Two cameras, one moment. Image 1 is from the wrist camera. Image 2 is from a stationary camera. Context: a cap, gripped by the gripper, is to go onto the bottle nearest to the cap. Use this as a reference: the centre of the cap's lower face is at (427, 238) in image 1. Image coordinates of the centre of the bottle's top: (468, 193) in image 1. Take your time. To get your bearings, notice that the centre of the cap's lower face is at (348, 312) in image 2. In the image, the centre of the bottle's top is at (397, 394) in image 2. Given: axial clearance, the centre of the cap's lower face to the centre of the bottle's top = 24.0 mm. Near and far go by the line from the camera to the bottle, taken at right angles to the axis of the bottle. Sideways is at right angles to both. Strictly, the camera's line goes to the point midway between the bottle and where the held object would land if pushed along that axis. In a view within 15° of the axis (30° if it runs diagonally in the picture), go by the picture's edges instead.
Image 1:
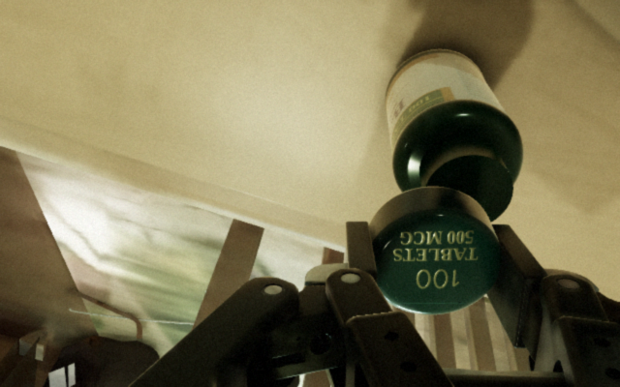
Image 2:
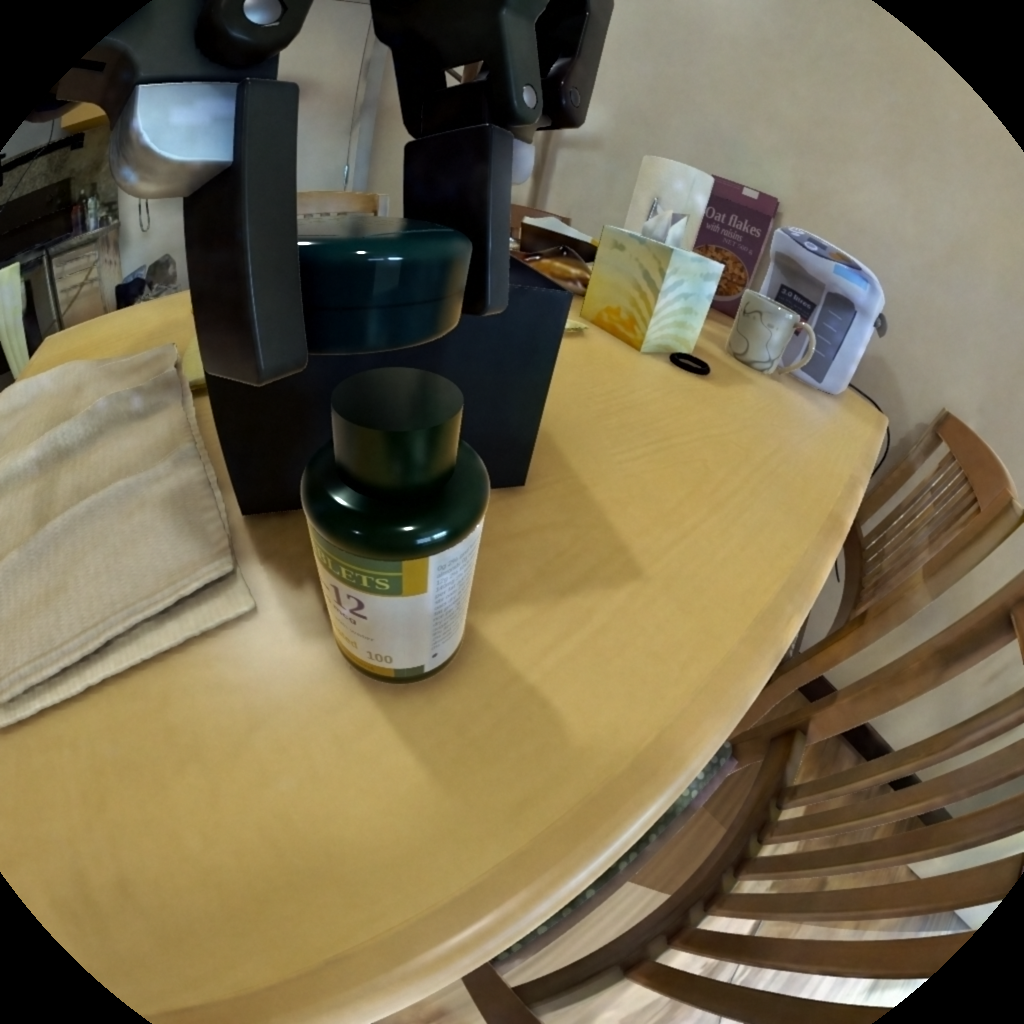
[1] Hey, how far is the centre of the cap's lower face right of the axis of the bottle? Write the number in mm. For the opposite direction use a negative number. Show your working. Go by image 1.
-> Leading end at (427, 238), bottle at (468, 193)
Gap along the axis ≈ 24.0 mm
Pushed straight on, it lands at (420, 199)
Its miss has a component of 47.6 px left
Scale that way ≈ 2.88 px/mm
Offset = 47.6 / 2.88 = 16.5 mm
So: -16.5
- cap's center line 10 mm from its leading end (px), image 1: (431, 257)
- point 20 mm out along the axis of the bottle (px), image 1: (479, 225)
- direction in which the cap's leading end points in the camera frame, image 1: [0.08, -0.52, 0.85]
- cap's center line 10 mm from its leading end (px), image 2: (350, 257)
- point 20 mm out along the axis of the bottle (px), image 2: (402, 312)
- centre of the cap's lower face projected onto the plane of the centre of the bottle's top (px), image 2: (349, 426)
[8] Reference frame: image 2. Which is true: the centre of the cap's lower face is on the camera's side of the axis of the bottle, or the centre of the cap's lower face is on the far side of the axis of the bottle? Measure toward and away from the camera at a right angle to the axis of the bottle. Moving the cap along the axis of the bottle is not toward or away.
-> camera's side
